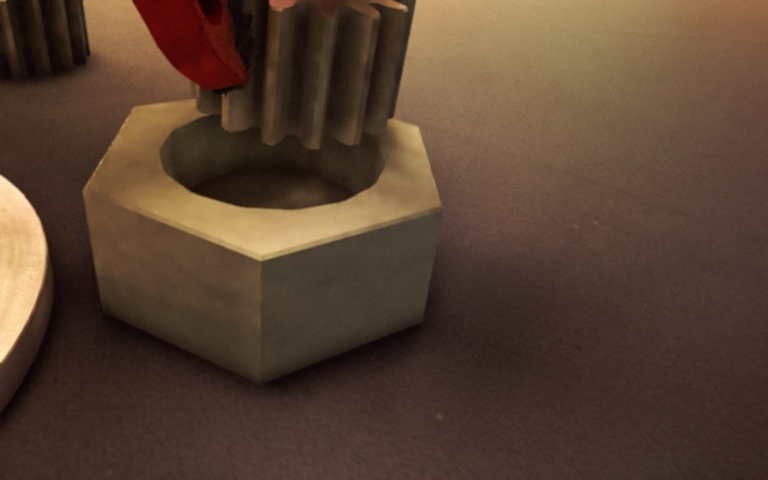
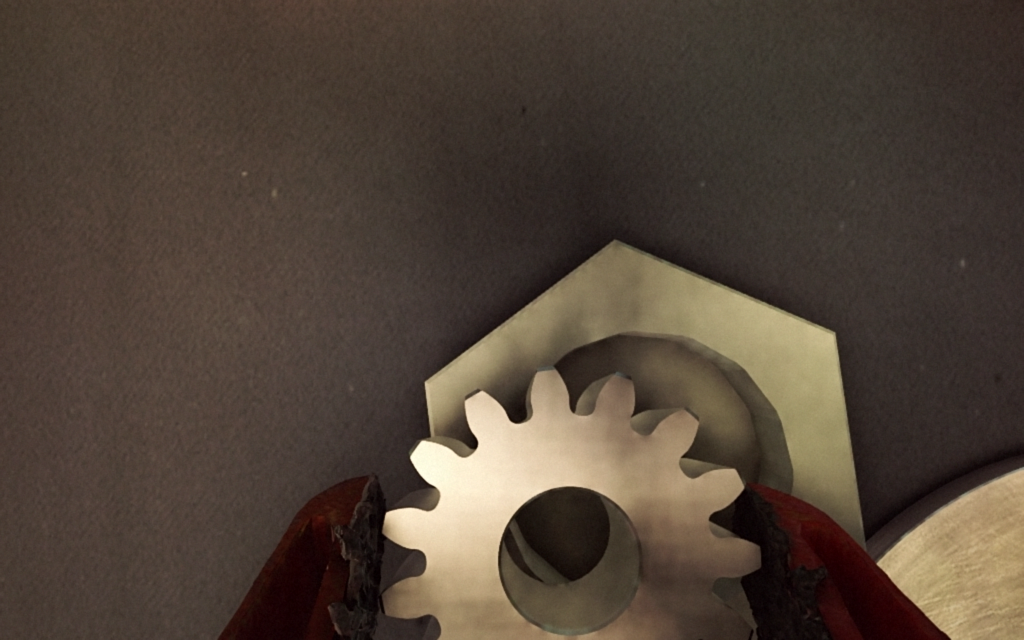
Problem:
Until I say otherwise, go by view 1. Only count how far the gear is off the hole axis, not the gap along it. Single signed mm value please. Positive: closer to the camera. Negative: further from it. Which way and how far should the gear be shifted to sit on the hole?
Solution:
14.6
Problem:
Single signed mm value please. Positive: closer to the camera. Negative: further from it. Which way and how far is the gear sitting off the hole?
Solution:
-14.6
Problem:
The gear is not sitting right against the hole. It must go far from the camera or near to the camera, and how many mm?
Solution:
Near to the camera, by 14.6 mm.
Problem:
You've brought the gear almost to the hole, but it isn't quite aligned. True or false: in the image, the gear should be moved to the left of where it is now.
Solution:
True
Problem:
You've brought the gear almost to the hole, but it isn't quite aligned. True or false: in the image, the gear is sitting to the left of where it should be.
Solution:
False
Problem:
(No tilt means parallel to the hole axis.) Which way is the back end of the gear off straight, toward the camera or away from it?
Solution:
Toward the camera, by 3°.
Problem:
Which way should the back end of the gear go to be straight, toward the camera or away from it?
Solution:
Away from the camera, by 3°.
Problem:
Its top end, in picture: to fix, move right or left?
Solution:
left
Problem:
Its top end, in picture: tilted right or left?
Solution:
right
